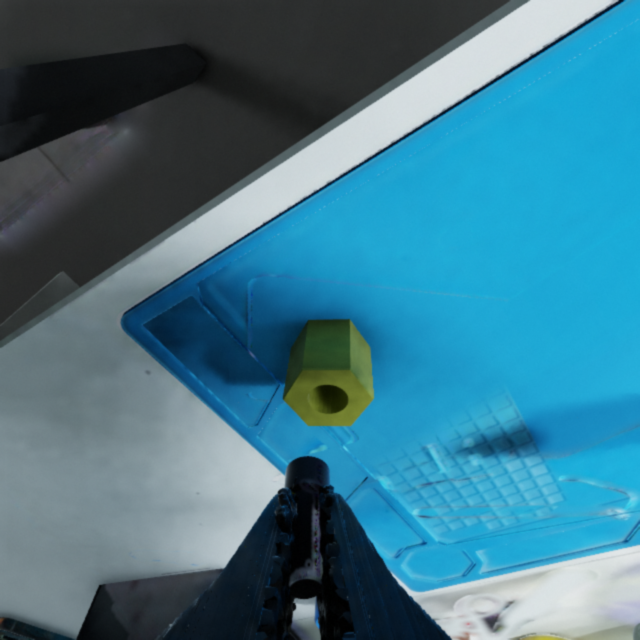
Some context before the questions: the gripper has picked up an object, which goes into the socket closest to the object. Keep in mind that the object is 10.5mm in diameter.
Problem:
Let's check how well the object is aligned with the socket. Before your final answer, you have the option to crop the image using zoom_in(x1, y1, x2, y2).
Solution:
zoom_in(110, 290, 460, 640)
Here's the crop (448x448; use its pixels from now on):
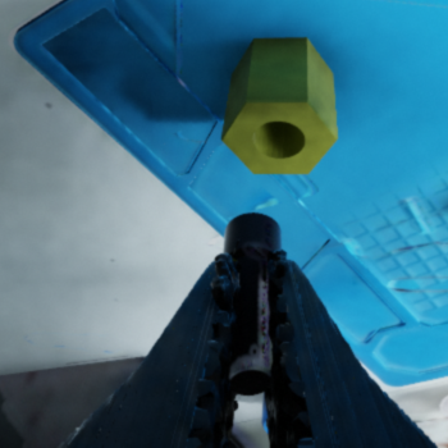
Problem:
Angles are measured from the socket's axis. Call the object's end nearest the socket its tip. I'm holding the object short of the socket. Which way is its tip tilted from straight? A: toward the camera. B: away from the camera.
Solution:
B
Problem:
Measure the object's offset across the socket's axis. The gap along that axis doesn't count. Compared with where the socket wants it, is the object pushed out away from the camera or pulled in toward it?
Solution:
Pulled in
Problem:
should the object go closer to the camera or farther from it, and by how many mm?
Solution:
farther from the camera, 3.7 mm
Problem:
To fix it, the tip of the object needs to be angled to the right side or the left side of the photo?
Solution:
It needs to be angled to the right side.
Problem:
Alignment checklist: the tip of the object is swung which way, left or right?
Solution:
left
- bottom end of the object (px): x=253, y=233
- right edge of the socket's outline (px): x=305, y=142
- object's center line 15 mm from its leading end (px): x=252, y=303
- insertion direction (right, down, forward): [0.05, -0.57, 0.82]
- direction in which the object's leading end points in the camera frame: [-0.02, -0.42, 0.91]
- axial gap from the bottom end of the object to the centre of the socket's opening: 27.9 mm
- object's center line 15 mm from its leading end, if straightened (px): x=246, y=313
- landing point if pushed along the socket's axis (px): x=261, y=127
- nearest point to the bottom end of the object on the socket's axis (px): x=274, y=247
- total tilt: 11°
